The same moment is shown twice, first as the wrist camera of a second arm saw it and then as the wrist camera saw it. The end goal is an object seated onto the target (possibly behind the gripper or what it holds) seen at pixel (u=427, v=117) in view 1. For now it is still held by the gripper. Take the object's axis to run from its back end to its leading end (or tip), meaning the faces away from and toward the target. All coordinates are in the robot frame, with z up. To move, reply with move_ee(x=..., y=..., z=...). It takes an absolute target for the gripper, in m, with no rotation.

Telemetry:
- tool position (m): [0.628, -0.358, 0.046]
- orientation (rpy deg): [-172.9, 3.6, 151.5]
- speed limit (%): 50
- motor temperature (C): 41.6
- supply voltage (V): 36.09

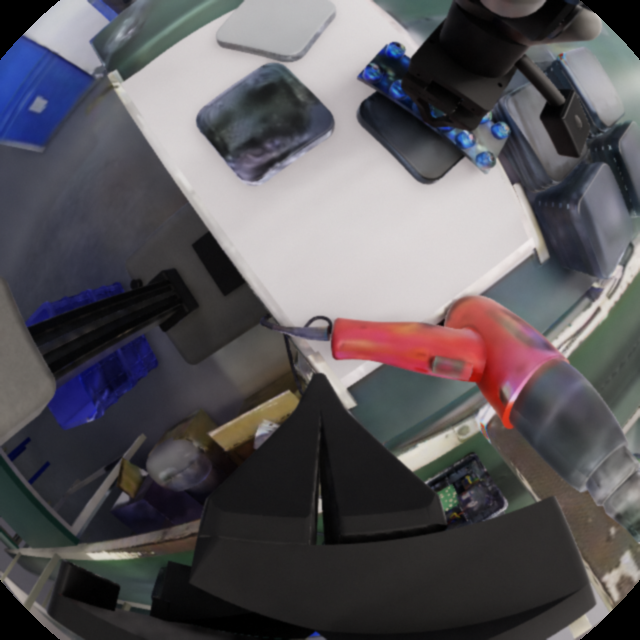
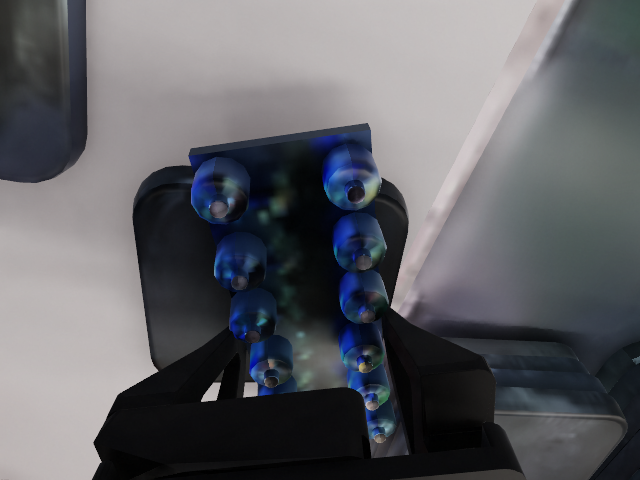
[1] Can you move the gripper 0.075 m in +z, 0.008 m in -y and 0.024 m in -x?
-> move_ee(x=0.604, y=-0.366, z=0.121)
